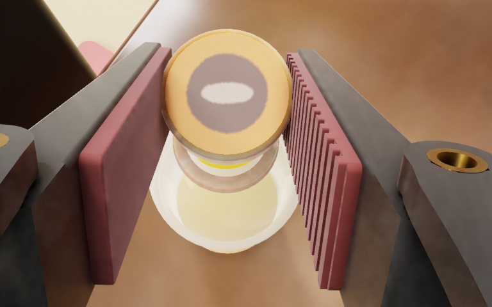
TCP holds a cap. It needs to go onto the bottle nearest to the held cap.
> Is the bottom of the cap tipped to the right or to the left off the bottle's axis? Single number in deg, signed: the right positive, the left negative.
0
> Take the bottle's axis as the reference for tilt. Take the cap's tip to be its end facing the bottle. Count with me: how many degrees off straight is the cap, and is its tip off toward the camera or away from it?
9 degrees, away from the camera.
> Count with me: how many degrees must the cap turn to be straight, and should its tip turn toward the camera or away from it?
9 degrees, toward the camera.
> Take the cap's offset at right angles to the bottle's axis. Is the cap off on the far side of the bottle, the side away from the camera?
Yes
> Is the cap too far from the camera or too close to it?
Too far from the camera, by 2 mm.
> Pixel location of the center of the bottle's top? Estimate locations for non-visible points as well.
(226, 136)
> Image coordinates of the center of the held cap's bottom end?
(227, 104)
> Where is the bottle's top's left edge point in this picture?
(173, 136)
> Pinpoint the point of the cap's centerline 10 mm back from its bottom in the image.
(227, 96)
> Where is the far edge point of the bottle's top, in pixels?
(225, 86)
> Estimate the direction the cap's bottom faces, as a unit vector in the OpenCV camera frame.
[-0.04, 0.09, 1.00]
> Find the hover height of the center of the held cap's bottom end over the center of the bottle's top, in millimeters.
24
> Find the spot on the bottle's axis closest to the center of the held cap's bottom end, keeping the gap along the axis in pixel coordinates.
(225, 111)
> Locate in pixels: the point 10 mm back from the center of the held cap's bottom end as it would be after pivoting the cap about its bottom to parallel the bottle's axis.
(227, 90)
